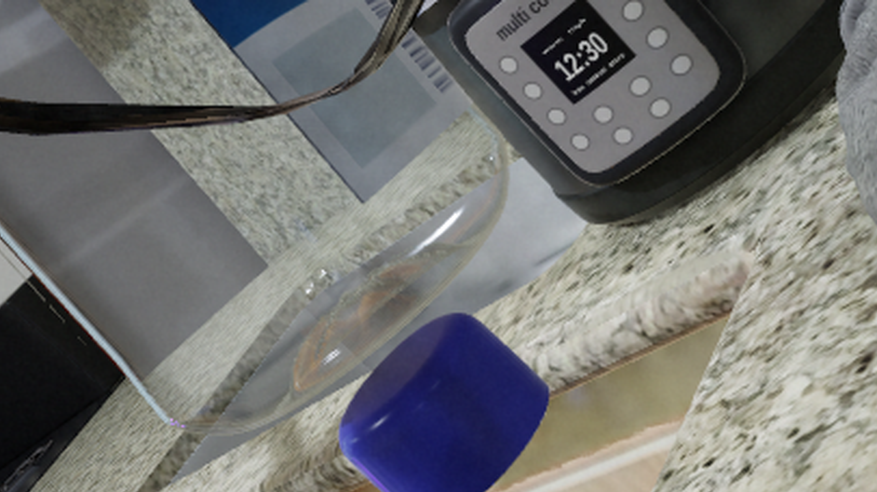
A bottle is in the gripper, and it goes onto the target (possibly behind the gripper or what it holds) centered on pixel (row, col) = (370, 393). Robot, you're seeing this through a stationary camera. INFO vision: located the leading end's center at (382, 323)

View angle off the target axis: 76.3°
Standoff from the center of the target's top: 5.2 mm
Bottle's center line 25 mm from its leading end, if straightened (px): (270, 217)
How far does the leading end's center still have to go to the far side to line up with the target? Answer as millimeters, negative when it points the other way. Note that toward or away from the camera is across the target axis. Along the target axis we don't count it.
-7.2
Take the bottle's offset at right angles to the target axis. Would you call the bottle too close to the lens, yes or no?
No
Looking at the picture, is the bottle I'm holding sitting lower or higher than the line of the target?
higher
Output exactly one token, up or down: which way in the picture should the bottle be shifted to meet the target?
down
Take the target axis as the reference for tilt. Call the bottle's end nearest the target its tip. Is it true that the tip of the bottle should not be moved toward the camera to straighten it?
Yes
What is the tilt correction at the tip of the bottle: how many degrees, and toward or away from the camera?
5.8° away from the camera
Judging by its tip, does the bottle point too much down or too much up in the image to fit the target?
down
